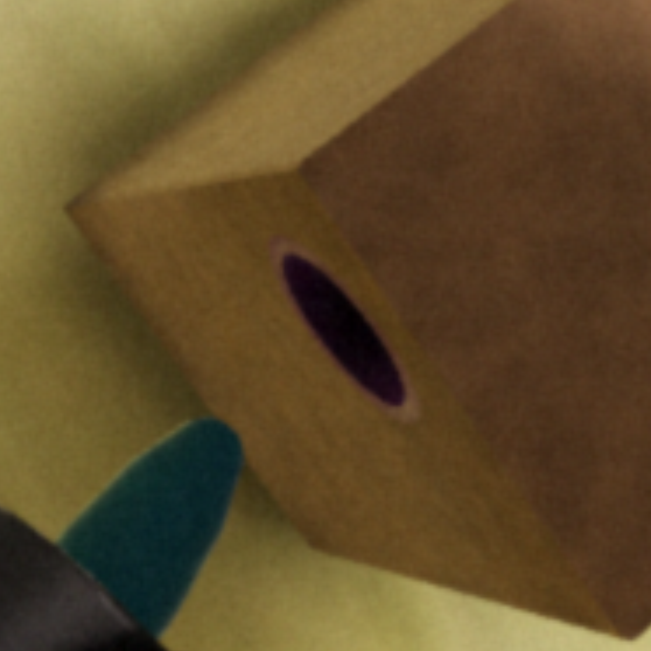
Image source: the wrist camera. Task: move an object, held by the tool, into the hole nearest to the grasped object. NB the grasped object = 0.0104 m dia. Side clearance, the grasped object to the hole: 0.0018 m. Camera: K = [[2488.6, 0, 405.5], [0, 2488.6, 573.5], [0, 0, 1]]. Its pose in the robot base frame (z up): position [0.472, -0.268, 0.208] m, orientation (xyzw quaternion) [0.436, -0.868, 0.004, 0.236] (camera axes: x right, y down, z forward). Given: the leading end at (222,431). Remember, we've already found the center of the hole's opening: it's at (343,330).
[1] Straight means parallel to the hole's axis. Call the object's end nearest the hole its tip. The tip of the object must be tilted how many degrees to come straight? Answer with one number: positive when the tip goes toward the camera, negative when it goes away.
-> +13°
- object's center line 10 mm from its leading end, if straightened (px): (115,516)
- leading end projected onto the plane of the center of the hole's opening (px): (346,334)
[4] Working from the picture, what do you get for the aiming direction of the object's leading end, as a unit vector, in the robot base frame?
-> [0.16, -0.95, -0.28]
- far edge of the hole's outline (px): (324,345)
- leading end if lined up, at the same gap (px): (219,428)
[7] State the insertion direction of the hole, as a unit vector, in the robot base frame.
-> [0.00, -1.00, 0.00]
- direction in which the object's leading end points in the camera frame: [0.52, -0.77, 0.38]
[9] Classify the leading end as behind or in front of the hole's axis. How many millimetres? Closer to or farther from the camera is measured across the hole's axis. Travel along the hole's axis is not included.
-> in front, 0.1 mm
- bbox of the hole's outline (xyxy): [282, 253, 405, 406]
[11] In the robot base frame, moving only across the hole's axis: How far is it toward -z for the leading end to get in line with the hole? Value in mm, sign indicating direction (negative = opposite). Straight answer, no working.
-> +0.2
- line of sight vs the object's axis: 67°
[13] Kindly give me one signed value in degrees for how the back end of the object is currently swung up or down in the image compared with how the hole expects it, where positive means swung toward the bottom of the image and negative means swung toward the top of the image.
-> +14°
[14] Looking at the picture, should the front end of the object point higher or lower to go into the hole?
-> lower
